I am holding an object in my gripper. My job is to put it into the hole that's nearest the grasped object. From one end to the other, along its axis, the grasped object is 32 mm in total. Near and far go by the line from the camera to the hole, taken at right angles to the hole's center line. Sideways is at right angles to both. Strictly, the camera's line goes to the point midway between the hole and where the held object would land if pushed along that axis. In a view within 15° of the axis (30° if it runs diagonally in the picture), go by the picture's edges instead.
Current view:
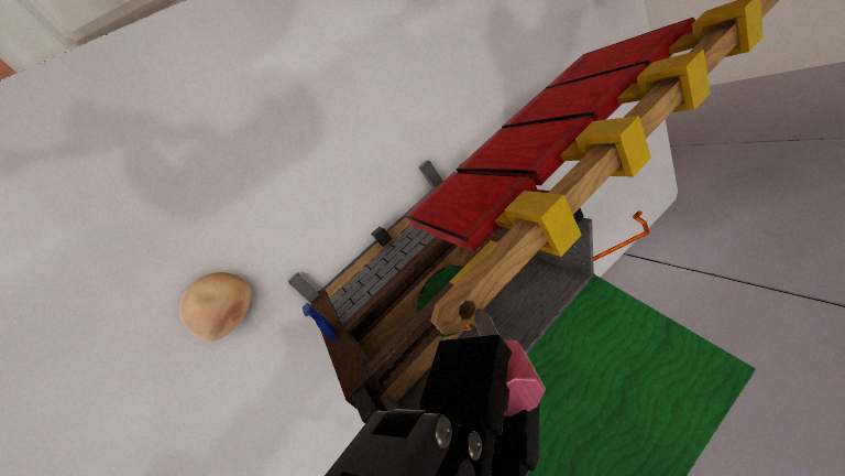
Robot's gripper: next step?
Swing the object's tail end 22° up in the image and 6° away from the camera, pivoting on its leading end. Move the object 2 mm down in the image. Then slide it straight in.
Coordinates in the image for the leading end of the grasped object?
[478, 311]
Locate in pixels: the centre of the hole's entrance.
[467, 309]
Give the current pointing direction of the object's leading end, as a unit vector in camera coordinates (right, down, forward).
[-0.13, -0.43, 0.89]
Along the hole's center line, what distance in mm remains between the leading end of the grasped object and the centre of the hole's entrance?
4 mm
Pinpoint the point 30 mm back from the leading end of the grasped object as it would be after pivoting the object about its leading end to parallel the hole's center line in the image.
[553, 360]
